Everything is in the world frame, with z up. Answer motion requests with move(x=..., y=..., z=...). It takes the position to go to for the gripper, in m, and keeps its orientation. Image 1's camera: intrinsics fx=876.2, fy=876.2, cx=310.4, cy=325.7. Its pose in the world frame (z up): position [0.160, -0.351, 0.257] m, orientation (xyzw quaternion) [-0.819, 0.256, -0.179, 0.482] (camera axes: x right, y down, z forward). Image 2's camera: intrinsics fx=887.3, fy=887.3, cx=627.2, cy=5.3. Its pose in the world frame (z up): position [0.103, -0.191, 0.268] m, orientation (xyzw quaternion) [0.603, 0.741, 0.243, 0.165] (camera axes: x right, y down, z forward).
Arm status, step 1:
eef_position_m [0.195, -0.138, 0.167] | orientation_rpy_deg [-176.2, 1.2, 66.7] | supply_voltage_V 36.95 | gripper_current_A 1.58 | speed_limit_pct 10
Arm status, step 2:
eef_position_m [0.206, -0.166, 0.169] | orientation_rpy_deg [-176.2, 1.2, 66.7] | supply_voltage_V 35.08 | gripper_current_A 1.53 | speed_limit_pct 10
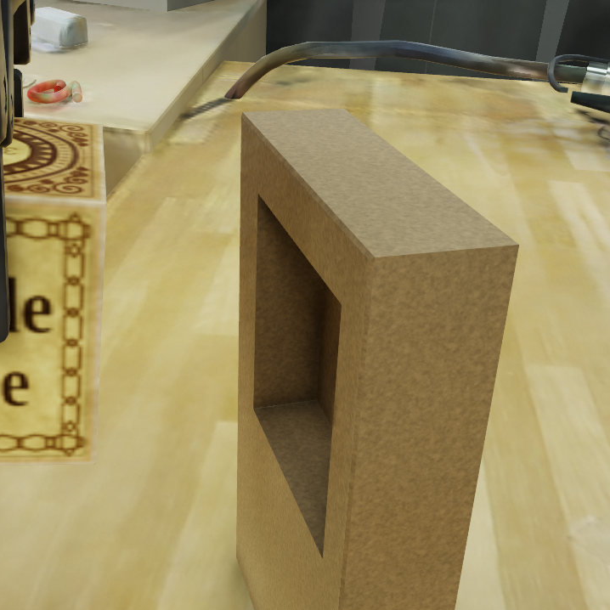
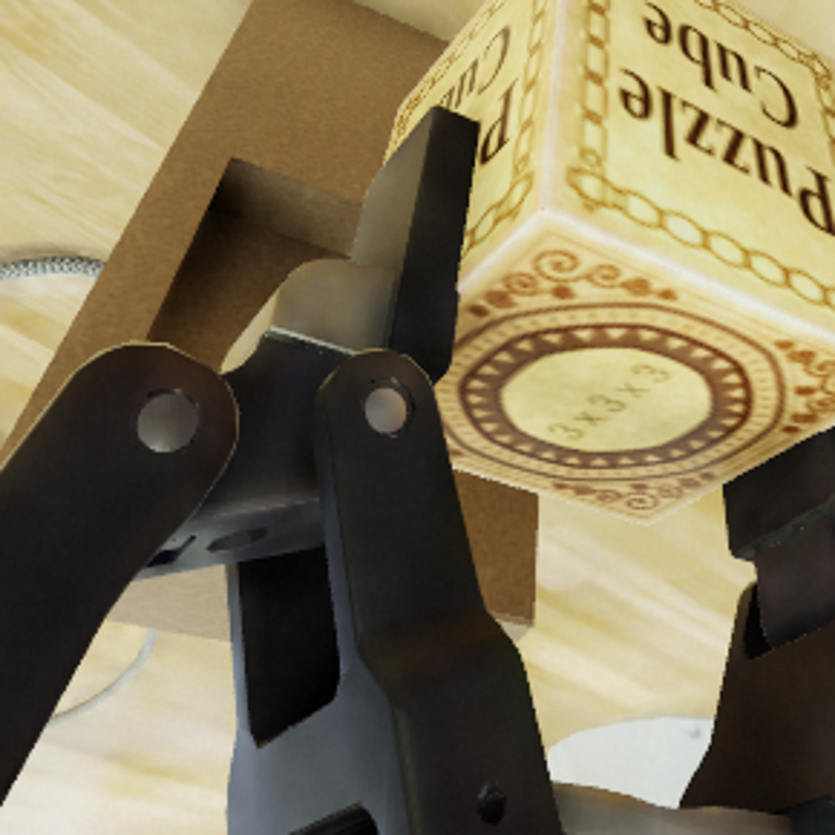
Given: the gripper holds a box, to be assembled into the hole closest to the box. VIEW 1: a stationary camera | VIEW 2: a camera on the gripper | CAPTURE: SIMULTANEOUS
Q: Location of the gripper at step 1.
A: [0.195, -0.138, 0.167]
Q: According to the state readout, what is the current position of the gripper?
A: [0.206, -0.166, 0.169]
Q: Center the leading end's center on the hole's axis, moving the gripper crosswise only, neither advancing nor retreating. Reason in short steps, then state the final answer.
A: Now at [0.206, -0.166, 0.169]
Move by [-0.007, -0.021, -0.015]
x: 0.206 - 0.007 = 0.199
y: -0.166 - 0.021 = -0.187
z: 0.169 - 0.015 = 0.154
Answer: move(x=0.199, y=-0.187, z=0.154)
